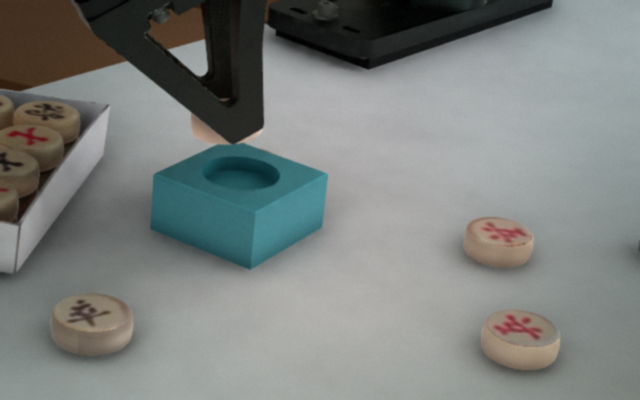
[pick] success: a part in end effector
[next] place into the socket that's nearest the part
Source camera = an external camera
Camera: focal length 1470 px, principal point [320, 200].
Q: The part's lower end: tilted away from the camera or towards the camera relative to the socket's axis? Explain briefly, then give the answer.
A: If it were straight, the part would be seen about 67° from end-on
It's seen about 70° from end-on
Its tail end leans 70 - 67 = 3° away from the camera, so its lower end points towards the camera
Answer: towards

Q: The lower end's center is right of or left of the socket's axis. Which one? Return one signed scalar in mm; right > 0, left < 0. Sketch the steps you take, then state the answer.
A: Lower end at [227, 133], socket at [240, 172]
Gap along the axis ≈ 16.5 mm
Pushed straight in, it lands at [224, 173]
Its miss has a component of 16.5 px left
Scale that way ≈ 2.65 px/mm
Offset = 16.5 / 2.65 = 6.2 mm
Answer: -6.2

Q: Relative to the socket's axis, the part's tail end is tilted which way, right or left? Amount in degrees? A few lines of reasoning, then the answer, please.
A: Lower end at [227, 133]
10 mm back along its center line: [226, 108]
If it were straight, that would be at [229, 108]
The difference has a component of 3.0 px left
At about 2.71 px/mm, that's 3.0 / 2.71 = 1.1 mm
Its tail end leans asin(1.1 / 10) = 6° that way, so its lower end points right
Answer: 6° left
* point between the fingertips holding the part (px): [235, 121]
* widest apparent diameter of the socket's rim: 79 px
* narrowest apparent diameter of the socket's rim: 33 px
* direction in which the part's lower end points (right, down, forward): [0.01, 0.92, 0.39]
